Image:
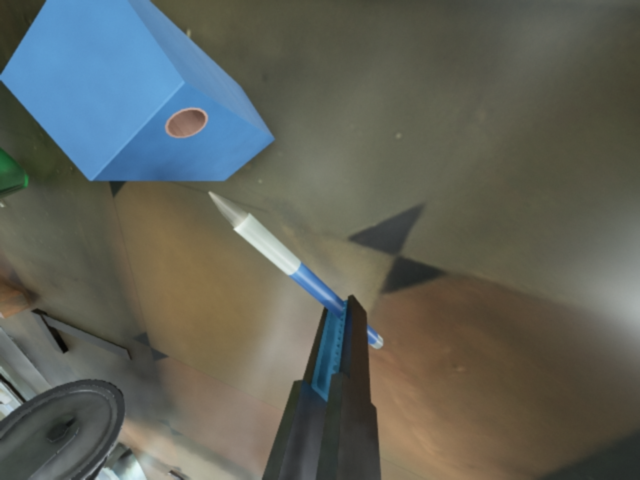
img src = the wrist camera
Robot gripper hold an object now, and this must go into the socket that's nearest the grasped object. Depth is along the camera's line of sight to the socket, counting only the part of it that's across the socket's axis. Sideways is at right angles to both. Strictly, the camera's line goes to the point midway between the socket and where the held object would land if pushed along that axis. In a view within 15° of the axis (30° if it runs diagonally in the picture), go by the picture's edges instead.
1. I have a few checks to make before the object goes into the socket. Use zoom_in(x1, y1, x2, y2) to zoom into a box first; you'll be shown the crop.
zoom_in(70, 20, 300, 250)
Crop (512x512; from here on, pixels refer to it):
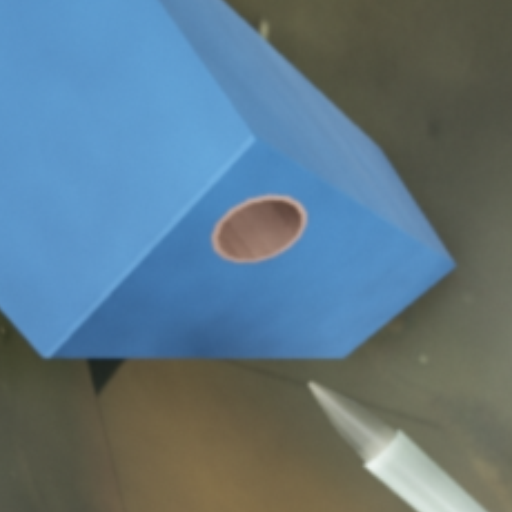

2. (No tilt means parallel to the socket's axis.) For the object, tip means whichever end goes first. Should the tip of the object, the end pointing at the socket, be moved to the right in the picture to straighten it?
Yes

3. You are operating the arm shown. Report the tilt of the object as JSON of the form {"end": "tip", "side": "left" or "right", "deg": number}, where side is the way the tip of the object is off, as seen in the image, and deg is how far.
{"end": "tip", "side": "left", "deg": 11.4}

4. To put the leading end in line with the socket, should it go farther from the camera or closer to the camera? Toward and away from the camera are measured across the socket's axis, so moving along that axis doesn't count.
farther

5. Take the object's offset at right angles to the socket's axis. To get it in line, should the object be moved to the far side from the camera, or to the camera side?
To the far side from the camera, 1.9 mm.

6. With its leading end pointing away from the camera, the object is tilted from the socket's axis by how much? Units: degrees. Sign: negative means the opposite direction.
-14.2

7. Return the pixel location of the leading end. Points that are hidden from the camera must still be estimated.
(309,382)

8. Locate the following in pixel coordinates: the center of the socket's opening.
(262,231)

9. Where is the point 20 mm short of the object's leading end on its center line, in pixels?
(393,457)

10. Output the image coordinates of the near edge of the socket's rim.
(246,205)

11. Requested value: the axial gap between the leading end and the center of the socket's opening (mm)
27.1

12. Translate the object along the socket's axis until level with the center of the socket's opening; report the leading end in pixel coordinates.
(207,248)
